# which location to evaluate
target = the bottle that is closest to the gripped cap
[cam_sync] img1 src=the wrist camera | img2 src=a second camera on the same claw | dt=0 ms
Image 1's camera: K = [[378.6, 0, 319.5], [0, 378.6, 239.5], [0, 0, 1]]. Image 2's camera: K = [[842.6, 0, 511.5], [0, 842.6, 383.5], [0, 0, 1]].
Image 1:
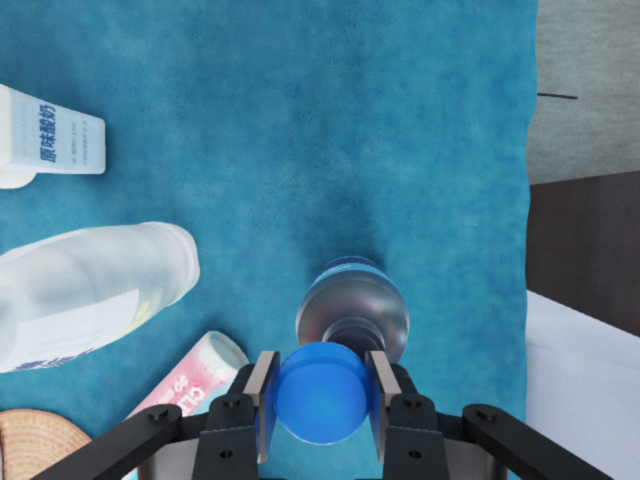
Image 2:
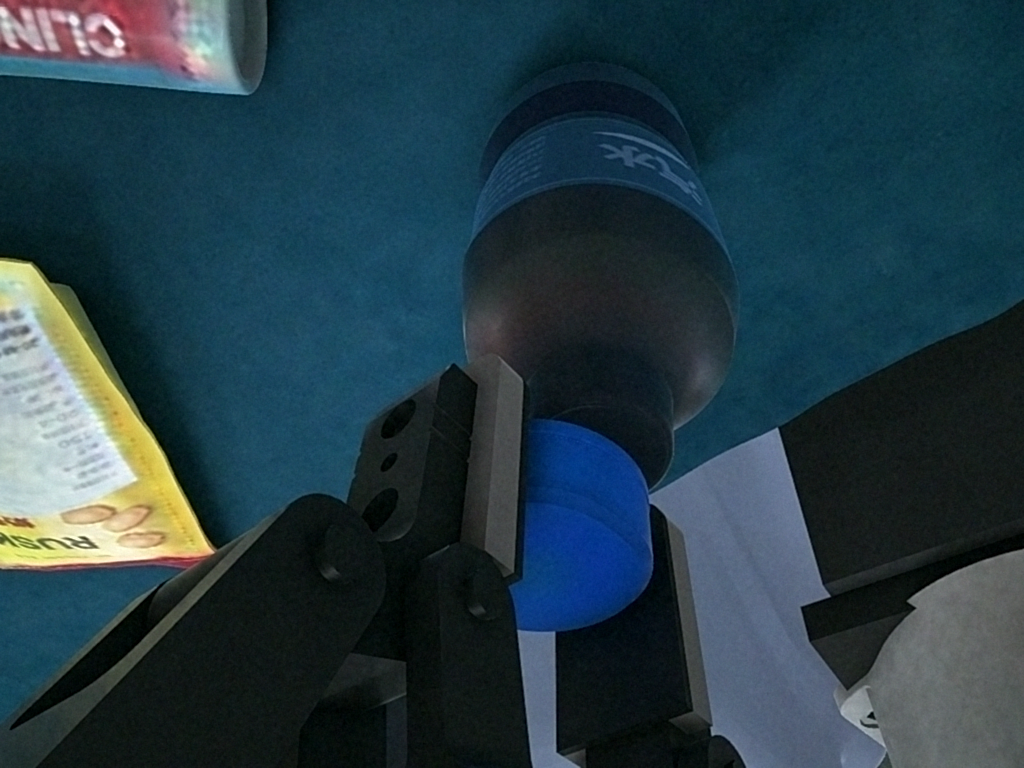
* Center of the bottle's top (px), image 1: (353,359)
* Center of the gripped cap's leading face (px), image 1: (322,382)
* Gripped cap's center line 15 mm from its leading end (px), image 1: (322,402)
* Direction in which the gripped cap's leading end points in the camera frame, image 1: [0.00, -0.09, 1.00]
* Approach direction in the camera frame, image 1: [0.06, -0.08, 1.00]
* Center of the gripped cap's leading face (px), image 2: (541,495)
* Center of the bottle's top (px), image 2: (596,457)
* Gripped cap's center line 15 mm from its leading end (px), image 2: (540,574)
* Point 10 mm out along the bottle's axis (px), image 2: (598,498)
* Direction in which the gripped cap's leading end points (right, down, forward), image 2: [0.03, -0.66, 0.75]
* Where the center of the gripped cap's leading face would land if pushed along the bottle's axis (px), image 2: (544,420)
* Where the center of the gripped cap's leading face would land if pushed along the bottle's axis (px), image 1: (324,363)
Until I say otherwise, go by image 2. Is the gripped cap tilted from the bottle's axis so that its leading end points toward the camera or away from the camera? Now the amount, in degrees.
Toward, 3°
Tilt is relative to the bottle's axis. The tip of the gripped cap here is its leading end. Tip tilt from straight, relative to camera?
3° toward the camera.
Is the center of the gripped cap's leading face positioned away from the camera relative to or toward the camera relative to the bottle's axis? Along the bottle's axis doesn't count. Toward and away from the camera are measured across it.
Toward
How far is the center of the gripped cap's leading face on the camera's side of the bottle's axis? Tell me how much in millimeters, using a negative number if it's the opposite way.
+9
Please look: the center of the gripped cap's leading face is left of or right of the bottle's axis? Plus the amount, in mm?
Left, 9 mm
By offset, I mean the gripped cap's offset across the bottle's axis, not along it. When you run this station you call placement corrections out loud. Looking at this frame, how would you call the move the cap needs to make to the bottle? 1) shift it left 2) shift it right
2
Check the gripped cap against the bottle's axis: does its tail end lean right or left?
Right
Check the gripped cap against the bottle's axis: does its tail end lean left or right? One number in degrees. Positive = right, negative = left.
+2
